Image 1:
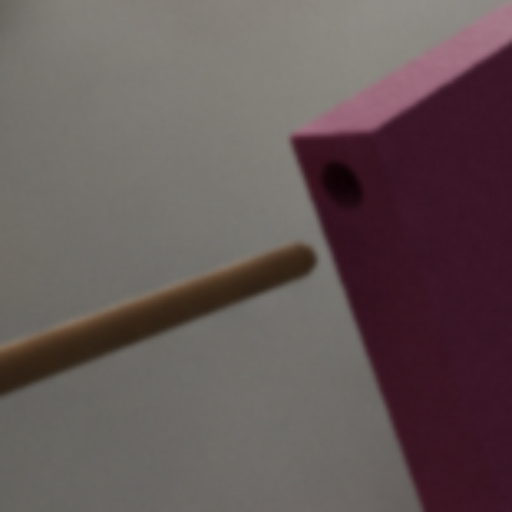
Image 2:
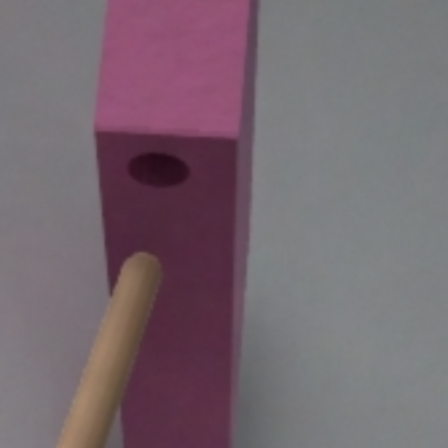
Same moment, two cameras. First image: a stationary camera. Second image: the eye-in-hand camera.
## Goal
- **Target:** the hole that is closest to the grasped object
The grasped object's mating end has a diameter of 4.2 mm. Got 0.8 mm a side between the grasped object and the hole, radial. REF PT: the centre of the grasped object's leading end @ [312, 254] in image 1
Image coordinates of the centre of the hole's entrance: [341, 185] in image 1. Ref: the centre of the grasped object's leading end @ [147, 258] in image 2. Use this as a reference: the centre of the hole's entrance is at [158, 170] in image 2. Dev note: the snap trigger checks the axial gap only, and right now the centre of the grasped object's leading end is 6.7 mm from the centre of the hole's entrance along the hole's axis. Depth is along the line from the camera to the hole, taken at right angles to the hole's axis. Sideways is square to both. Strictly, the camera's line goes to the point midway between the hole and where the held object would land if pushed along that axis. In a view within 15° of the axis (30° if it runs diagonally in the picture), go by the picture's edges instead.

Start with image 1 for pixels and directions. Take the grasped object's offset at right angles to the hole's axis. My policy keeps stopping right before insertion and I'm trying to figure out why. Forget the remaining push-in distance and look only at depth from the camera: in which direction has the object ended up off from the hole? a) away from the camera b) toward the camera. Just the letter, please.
a

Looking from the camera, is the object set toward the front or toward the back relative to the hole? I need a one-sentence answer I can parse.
It is set toward the back.

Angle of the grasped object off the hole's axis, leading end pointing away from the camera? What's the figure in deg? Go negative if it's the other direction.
-6

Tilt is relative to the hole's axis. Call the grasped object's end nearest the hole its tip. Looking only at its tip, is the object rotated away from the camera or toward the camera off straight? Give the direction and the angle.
Toward the camera, 6°

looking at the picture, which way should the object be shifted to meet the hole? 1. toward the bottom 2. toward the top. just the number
2

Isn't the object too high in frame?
No

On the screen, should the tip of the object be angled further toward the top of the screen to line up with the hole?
Yes

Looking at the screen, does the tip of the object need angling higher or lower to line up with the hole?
Higher

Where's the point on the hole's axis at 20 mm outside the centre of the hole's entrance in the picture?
[213, 271]

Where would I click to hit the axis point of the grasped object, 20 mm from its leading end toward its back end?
[151, 315]

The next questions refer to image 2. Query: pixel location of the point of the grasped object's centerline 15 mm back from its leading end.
[103, 383]

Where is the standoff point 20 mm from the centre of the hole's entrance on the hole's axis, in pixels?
[140, 360]

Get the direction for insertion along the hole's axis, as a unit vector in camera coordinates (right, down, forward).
[0.09, -0.93, 0.35]

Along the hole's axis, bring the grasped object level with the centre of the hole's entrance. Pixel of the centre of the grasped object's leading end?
[153, 197]

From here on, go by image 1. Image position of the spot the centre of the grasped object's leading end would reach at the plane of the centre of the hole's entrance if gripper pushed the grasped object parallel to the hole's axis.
[352, 226]
